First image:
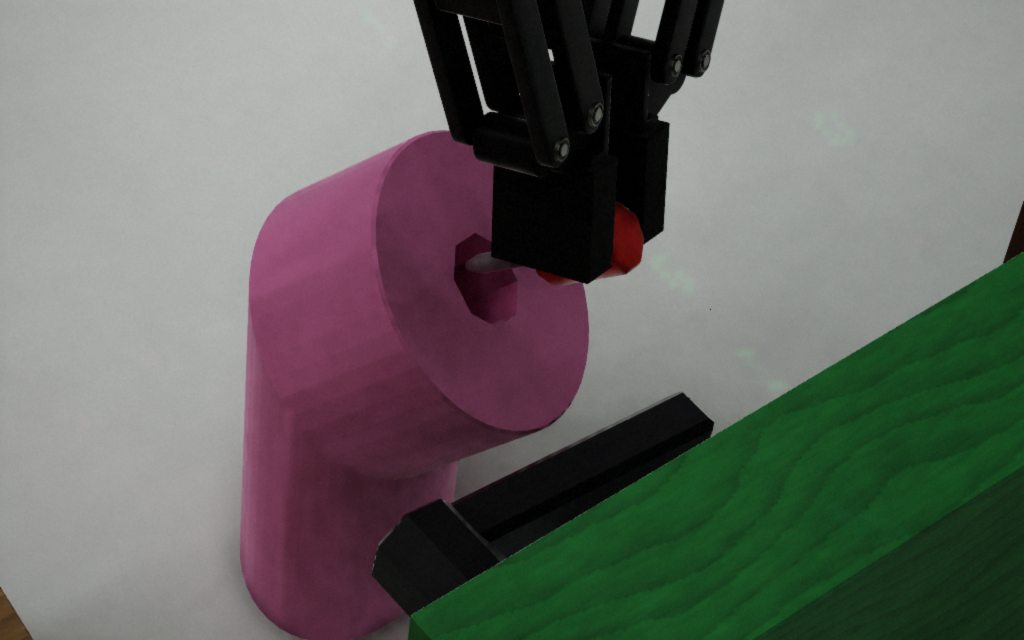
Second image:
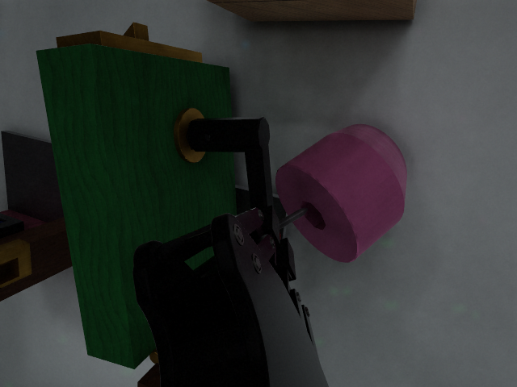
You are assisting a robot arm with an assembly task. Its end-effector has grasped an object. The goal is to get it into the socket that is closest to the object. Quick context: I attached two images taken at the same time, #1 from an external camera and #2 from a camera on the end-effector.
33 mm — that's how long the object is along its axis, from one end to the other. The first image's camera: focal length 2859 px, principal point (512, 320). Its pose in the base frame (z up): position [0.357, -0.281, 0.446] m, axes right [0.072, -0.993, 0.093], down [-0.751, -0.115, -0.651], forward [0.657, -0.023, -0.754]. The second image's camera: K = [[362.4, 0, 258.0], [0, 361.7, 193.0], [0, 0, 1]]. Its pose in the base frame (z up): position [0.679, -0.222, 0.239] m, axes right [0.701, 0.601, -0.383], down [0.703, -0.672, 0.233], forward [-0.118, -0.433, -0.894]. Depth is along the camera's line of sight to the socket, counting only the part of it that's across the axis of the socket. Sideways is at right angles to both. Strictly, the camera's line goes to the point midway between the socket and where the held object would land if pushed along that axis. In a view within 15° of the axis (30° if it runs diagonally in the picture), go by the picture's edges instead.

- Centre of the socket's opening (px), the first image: (486, 280)
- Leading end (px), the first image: (466, 266)
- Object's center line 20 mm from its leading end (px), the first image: (562, 249)
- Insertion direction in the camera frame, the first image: [-0.74, 0.29, 0.61]
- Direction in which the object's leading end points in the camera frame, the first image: [-0.79, 0.13, 0.60]
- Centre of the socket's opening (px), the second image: (312, 215)
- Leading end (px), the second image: (307, 208)
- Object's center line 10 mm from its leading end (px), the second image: (288, 219)
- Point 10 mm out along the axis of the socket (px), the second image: (296, 227)
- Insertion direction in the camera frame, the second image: [0.78, -0.54, 0.33]
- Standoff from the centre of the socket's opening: 3.3 mm
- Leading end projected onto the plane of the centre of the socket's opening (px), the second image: (312, 204)
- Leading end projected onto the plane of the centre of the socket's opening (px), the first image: (452, 272)
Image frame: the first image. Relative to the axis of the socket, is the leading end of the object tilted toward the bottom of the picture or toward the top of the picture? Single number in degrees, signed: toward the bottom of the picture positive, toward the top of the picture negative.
-9.8
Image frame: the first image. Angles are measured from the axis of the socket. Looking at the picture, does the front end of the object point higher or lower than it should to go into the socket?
higher
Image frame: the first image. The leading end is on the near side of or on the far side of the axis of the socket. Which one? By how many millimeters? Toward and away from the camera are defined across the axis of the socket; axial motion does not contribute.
7.9 mm to the near side
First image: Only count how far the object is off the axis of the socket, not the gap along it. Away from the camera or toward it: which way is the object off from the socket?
toward
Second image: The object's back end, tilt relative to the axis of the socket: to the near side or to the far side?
Far side
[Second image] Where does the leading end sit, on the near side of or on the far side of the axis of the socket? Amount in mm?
7.6 mm to the near side
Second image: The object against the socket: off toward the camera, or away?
toward the camera
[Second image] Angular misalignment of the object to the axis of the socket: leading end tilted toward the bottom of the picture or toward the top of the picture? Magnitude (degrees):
6.2° down
